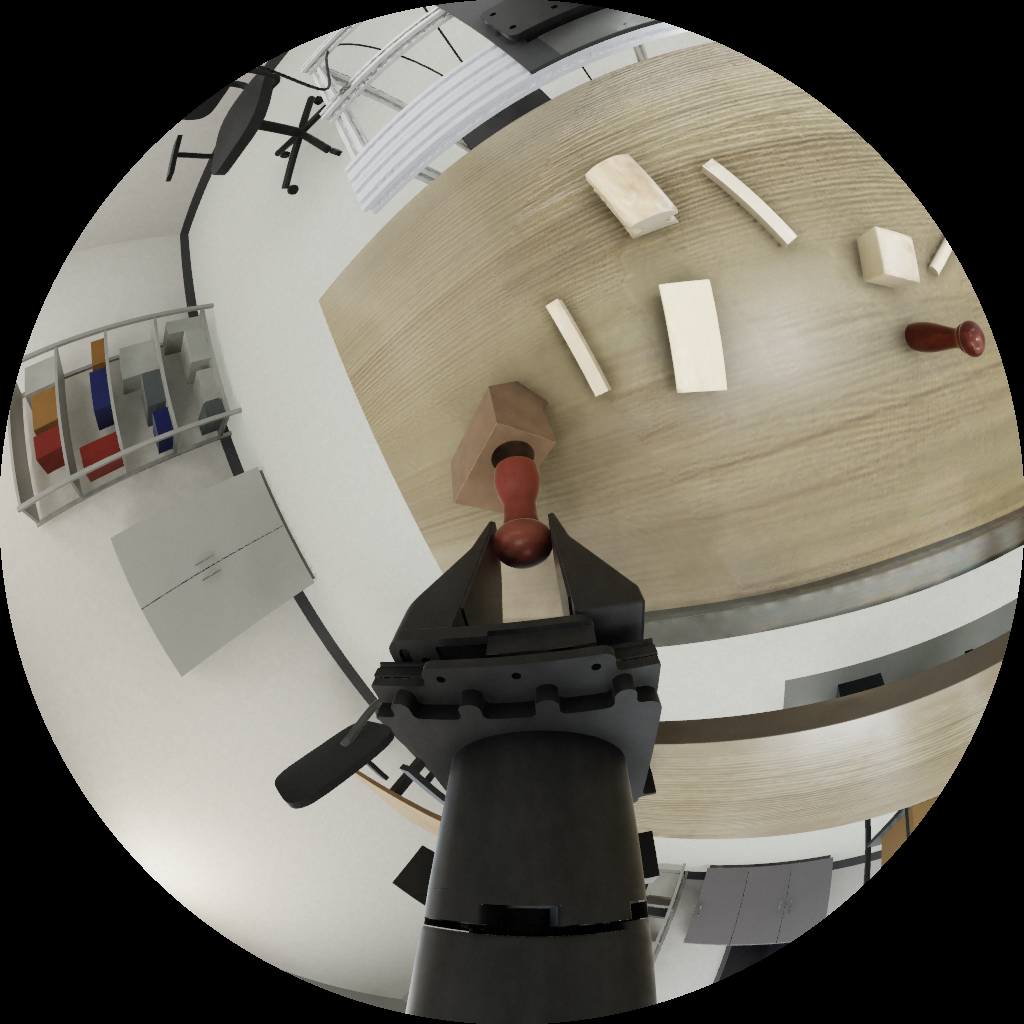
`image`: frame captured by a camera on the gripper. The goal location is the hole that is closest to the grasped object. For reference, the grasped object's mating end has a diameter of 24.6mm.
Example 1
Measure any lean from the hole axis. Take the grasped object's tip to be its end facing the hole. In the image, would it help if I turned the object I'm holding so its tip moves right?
No
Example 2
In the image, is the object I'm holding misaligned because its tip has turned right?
Yes
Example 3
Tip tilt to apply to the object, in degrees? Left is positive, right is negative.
+5.9°
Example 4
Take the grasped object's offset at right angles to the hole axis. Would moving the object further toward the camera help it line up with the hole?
No
